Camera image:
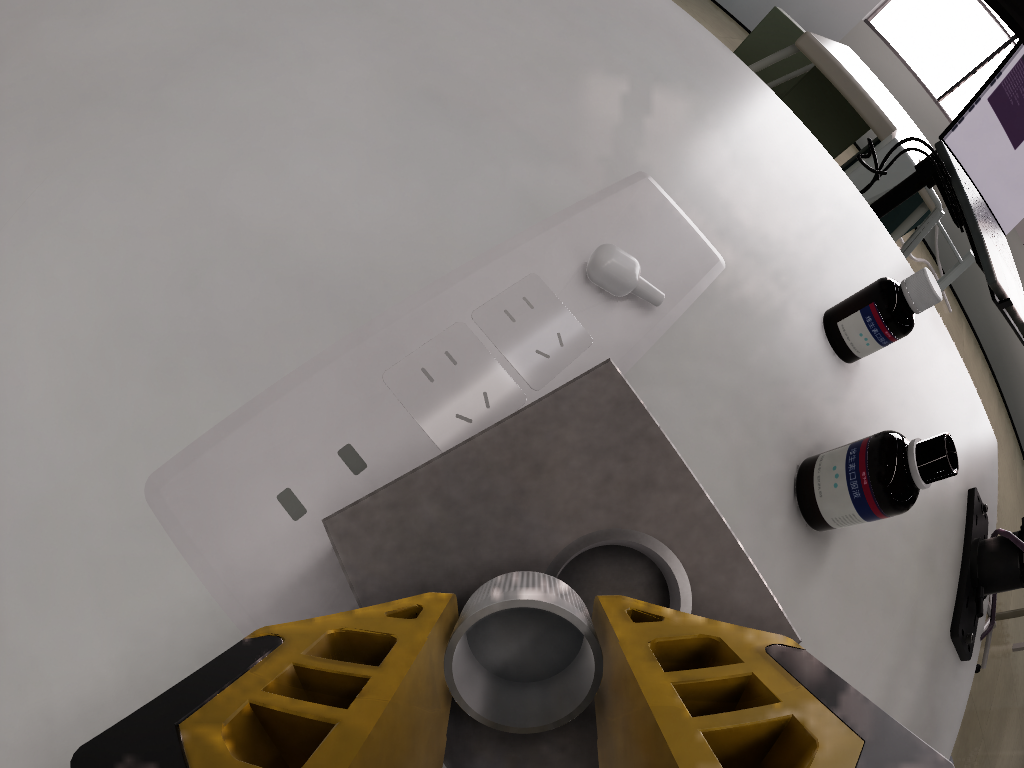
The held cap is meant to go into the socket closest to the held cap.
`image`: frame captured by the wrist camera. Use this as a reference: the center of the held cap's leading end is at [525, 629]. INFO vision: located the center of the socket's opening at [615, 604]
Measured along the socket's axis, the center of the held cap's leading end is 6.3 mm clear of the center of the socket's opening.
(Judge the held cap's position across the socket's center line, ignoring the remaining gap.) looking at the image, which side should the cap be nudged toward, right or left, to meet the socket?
right
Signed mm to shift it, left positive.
-19.4 mm
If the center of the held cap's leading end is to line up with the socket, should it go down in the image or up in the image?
Up
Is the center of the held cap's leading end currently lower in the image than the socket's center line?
Yes
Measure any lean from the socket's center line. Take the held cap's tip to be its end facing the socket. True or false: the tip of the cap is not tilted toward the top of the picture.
False
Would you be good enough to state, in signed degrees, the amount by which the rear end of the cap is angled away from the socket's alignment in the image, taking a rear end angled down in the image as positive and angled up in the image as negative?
+18°
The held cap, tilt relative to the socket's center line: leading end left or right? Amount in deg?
Left, 3 degrees
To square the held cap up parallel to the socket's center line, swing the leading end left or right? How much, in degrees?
Right, 3 degrees
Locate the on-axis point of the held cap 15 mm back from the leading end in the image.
[523, 659]
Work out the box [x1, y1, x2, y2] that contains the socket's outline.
[548, 540, 680, 668]
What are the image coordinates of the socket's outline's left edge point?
[548, 607]
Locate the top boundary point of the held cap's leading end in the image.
[524, 569]
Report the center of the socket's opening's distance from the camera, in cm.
11.2 cm
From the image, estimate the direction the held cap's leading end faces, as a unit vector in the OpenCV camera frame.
[0.04, 0.12, 0.99]
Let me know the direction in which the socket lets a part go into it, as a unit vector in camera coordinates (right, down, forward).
[0.10, 0.41, 0.90]
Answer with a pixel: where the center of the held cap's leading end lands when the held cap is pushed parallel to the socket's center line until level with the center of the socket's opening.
[527, 627]
